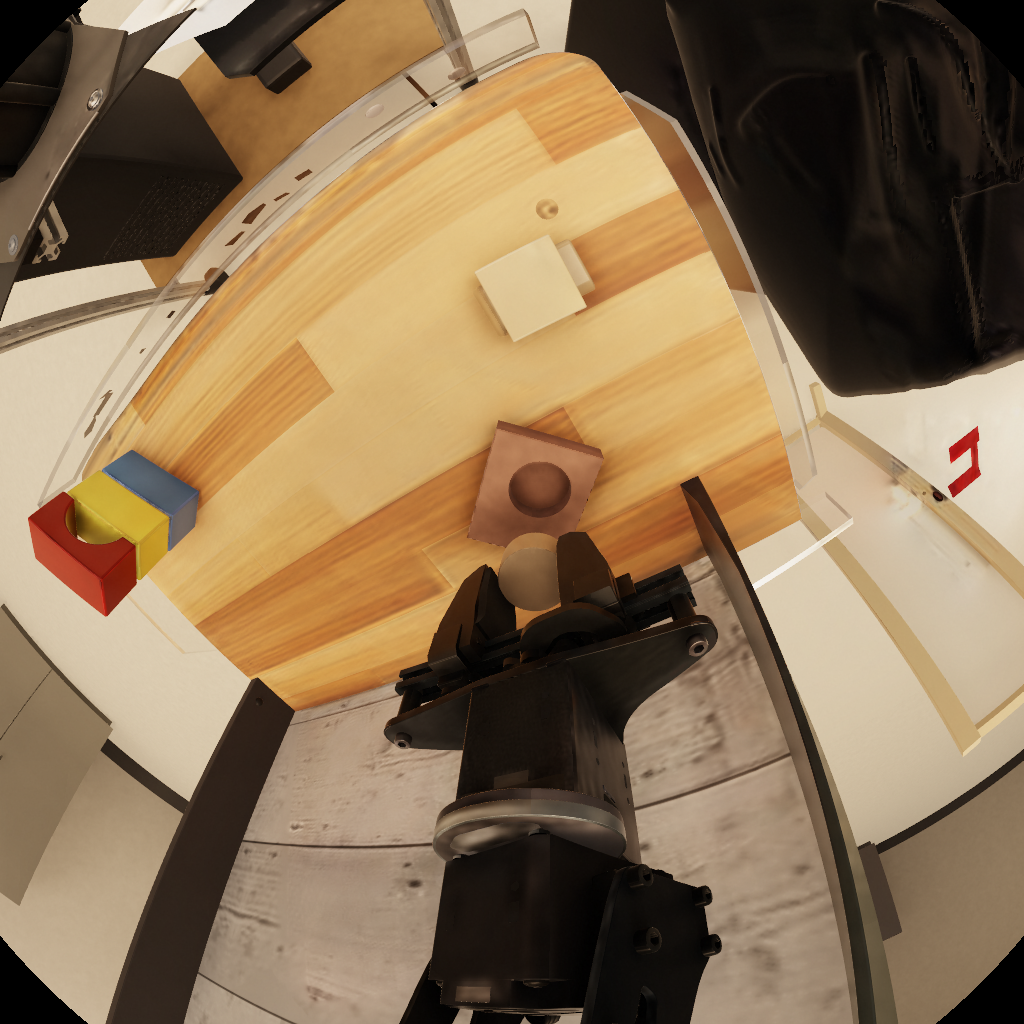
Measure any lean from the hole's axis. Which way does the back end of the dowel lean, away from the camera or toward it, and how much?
Toward the camera, 9.6 degrees.
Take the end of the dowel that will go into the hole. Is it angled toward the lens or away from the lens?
Away from the lens
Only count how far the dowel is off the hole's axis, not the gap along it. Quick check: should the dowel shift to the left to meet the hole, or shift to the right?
It should shift to the right.
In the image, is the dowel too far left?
Yes
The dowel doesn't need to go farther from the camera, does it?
No, it doesn't.
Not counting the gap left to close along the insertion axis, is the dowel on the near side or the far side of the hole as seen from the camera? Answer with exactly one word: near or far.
far
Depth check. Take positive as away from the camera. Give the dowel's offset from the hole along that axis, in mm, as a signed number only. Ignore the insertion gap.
+16.0
